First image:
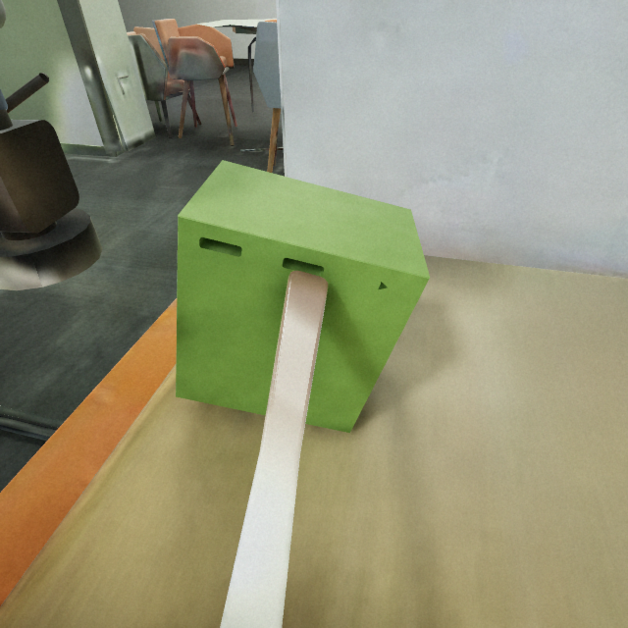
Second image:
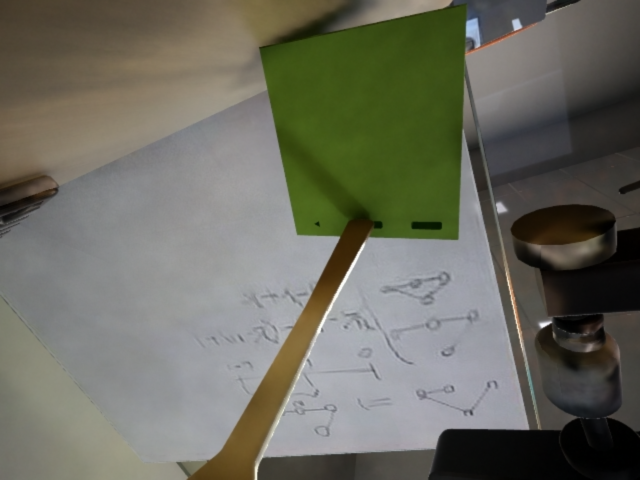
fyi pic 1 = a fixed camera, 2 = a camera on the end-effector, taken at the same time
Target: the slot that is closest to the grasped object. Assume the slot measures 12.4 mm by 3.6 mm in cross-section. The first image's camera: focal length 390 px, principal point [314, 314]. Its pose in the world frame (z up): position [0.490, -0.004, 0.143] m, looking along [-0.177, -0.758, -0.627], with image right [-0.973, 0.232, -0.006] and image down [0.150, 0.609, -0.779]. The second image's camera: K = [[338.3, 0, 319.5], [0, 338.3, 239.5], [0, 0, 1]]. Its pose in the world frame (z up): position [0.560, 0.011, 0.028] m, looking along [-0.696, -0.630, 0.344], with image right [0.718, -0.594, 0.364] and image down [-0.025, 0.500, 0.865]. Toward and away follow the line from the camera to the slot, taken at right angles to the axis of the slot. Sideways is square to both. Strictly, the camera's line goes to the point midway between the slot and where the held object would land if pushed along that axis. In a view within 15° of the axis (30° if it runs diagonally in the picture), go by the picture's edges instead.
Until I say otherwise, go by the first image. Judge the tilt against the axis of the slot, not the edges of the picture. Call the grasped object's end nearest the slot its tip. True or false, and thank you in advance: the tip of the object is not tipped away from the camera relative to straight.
False
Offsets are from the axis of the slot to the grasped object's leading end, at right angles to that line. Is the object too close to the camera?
No.
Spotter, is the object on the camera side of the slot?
No
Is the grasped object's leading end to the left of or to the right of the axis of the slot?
Right
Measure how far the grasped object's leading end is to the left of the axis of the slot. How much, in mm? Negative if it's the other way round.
-2.2
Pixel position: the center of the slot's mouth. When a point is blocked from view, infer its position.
[303, 267]
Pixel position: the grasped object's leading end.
[309, 276]
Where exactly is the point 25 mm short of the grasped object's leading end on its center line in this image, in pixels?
[300, 330]
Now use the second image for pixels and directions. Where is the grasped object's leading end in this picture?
[362, 221]
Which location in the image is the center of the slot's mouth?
[368, 224]
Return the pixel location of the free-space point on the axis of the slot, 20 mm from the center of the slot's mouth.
[357, 246]
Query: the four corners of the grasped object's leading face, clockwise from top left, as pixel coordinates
[350, 218], [374, 219], [374, 225], [350, 224]
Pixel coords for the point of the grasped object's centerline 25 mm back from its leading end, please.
[347, 251]
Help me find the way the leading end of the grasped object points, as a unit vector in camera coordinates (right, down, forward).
[0.33, -0.49, 0.80]
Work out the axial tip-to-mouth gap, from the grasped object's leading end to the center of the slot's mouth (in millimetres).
1.2
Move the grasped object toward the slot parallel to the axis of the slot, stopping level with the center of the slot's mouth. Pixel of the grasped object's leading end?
[363, 220]
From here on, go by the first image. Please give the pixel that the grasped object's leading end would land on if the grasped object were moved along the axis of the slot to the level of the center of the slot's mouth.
[309, 274]
